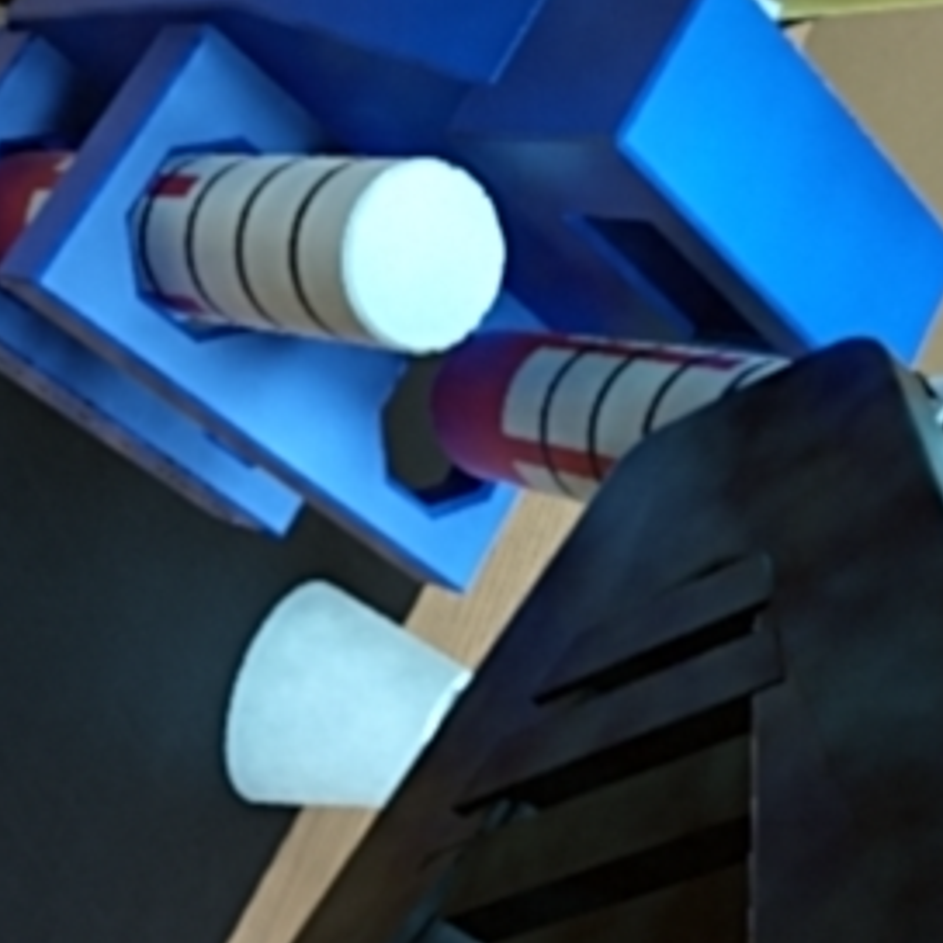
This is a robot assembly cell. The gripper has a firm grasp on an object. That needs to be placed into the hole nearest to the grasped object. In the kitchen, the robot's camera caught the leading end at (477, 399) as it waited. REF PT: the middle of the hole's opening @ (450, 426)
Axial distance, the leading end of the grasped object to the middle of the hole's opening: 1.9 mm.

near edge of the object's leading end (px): (420, 388)
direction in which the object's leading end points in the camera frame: [-0.53, -0.04, 0.84]
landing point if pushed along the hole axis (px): (459, 396)
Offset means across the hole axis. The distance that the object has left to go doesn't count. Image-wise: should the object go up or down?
Down
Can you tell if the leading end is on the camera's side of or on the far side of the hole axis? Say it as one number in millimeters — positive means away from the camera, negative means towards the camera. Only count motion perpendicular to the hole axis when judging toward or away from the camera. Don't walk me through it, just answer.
0
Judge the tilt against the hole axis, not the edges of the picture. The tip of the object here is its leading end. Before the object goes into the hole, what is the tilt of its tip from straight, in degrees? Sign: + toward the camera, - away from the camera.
-11°
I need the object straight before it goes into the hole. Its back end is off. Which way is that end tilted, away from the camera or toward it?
Toward the camera.
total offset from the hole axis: 2 mm
